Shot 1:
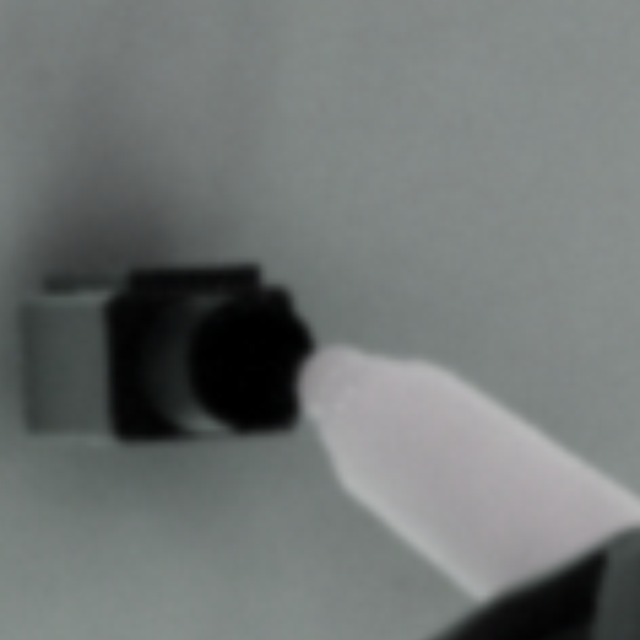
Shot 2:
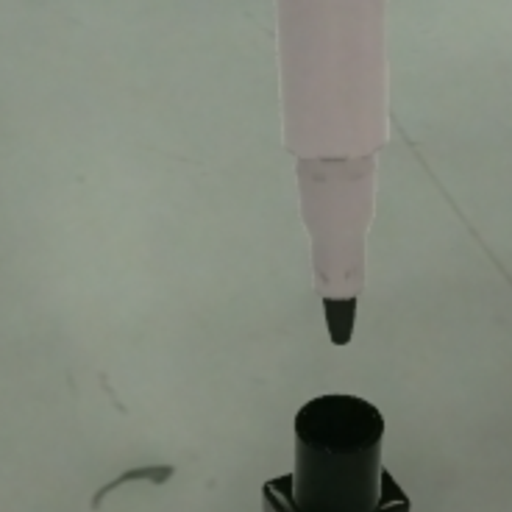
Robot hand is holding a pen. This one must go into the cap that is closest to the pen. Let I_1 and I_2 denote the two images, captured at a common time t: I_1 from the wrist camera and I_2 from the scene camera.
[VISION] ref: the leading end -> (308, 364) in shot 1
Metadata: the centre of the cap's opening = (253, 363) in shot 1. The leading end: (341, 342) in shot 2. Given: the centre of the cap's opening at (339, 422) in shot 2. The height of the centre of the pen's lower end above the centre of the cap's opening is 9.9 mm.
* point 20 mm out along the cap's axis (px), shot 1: (363, 362)
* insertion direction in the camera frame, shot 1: [-0.39, -0.04, 0.92]
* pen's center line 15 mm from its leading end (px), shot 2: (336, 181)
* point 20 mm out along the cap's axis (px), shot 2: (347, 249)
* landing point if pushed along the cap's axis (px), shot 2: (337, 422)
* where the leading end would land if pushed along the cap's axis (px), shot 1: (255, 364)
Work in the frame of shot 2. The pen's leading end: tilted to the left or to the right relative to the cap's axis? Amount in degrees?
right, 4 degrees
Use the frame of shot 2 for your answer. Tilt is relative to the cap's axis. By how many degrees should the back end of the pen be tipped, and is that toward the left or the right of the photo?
4°, toward the right.
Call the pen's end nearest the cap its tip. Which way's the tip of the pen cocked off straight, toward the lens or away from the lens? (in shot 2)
Toward
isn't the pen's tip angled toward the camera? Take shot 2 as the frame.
yes
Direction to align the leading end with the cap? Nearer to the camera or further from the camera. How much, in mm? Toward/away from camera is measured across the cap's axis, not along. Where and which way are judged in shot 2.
0 mm
